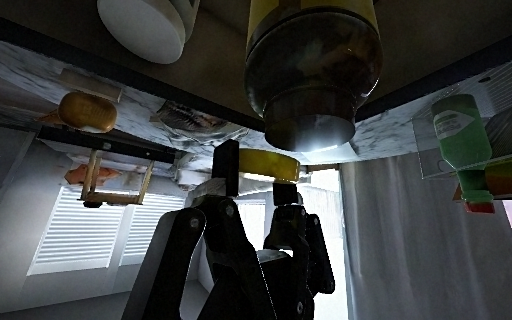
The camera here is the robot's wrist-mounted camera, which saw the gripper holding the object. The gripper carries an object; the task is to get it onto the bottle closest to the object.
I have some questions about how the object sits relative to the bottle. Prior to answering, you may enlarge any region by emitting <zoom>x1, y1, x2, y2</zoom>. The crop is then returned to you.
<zoom>190, 30, 410, 250</zoom>
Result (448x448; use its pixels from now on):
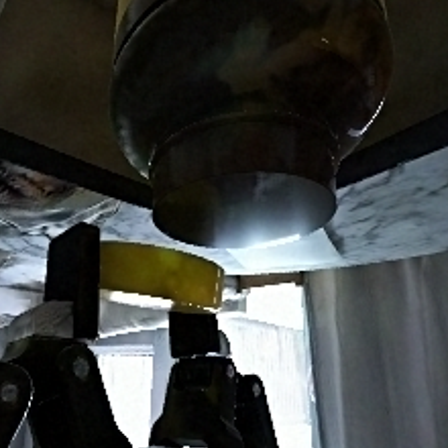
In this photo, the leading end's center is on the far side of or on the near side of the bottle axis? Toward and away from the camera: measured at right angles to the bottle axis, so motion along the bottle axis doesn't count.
Far side
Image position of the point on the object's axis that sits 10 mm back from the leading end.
(143, 288)
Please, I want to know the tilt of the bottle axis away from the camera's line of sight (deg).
65.6
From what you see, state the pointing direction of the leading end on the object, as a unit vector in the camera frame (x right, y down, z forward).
[0.17, -0.97, 0.19]
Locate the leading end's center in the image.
(148, 262)
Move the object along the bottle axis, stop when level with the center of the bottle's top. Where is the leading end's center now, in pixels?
(148, 252)
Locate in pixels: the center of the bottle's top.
(237, 220)
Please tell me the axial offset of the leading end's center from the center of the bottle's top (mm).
4.3
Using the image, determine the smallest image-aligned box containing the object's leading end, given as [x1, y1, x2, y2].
[73, 239, 224, 279]
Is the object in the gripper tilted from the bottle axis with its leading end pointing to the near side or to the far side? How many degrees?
5.1° to the near side
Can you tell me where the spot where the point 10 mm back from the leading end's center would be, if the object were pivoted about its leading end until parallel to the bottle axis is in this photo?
(146, 288)
